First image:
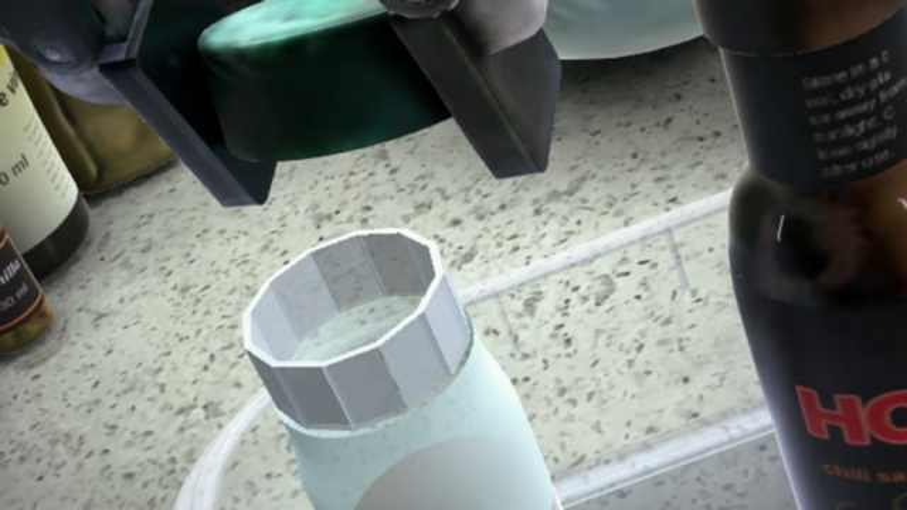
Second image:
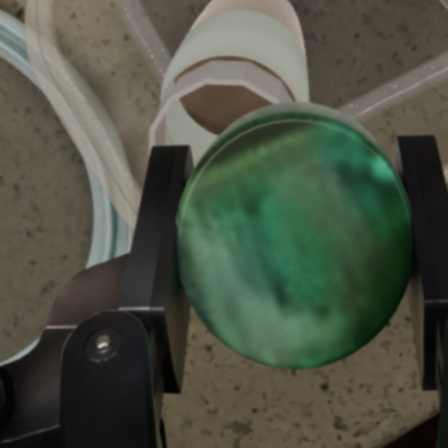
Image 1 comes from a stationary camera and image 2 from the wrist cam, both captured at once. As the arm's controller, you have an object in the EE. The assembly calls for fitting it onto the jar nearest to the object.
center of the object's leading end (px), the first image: (364, 113)
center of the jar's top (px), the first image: (341, 294)
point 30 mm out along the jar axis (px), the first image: (270, 147)
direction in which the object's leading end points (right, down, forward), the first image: [0.24, 0.91, 0.34]
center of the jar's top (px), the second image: (223, 151)
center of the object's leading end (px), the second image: (295, 214)
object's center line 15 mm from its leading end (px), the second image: (294, 235)
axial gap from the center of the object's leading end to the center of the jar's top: 33.1 mm
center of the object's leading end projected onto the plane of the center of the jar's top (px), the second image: (296, 143)
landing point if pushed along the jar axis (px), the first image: (436, 281)
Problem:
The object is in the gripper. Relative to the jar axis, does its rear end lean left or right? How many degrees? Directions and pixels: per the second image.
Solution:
left, 3 deg
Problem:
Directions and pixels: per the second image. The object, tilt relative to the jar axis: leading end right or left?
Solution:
right
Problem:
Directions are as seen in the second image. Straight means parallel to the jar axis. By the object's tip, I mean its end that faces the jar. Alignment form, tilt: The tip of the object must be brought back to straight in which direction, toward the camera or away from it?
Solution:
The tip must be brought back 15° toward the camera.
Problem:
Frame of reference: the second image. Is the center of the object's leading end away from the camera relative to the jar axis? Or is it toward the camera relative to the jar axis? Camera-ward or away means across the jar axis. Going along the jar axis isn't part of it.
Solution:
toward
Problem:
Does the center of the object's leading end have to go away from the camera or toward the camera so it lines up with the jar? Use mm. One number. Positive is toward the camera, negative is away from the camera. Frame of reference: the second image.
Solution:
-4.3
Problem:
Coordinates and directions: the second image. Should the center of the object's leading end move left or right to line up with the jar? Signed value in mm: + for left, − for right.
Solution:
16.8
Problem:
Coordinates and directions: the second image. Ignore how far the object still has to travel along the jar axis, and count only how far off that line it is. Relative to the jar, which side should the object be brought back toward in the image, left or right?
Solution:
Left
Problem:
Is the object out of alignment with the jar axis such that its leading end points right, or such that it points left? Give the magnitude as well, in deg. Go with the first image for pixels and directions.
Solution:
left, 8 deg
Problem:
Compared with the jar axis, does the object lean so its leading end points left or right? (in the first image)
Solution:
left
